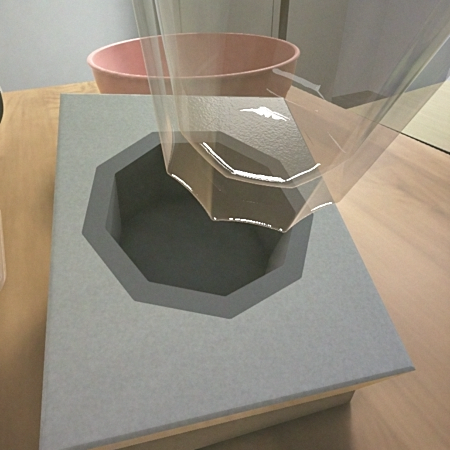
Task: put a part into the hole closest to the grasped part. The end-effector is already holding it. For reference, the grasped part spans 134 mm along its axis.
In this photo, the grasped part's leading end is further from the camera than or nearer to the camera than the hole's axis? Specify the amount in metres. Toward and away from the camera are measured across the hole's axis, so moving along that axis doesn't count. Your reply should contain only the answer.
Further, 0.0162 m
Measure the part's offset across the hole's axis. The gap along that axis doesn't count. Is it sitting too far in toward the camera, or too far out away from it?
Too far out away from it
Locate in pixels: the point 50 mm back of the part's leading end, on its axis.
(291, 21)
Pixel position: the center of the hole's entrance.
(204, 206)
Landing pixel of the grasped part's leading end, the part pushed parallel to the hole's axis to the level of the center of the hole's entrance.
(245, 186)
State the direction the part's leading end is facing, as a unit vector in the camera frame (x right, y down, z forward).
[-0.09, 0.46, 0.88]
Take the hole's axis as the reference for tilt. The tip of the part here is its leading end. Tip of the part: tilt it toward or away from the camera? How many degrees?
Toward, 8.0°
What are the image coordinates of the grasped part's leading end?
(257, 152)
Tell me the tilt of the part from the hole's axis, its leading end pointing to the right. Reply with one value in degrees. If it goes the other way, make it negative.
3.6
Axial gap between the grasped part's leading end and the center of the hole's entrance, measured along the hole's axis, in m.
0.0202 m
